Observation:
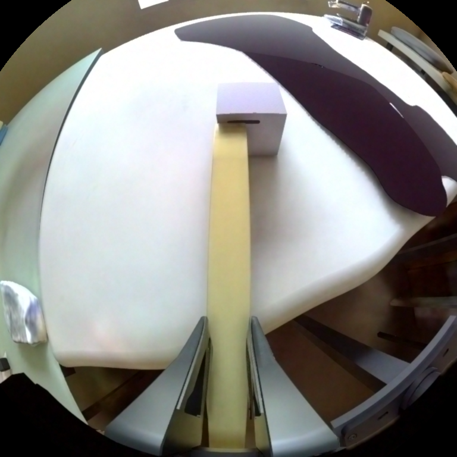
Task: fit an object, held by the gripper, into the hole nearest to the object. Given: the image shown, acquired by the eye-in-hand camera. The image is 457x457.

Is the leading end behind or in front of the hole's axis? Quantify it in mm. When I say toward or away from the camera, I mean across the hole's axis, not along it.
behind, 1.6 mm
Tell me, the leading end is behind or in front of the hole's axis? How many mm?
behind, 1.6 mm
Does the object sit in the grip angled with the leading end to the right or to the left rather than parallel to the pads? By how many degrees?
right, 2°
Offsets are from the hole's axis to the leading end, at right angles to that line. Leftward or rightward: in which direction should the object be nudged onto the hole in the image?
Rightward
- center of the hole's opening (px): x=243, y=122
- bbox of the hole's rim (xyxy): [227, 119, 260, 124]
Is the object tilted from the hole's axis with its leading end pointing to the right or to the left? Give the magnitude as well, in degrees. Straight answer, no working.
right, 1°
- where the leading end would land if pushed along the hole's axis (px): x=230, y=123
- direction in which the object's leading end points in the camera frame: [0.01, -0.96, 0.27]
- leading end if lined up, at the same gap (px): x=243, y=122
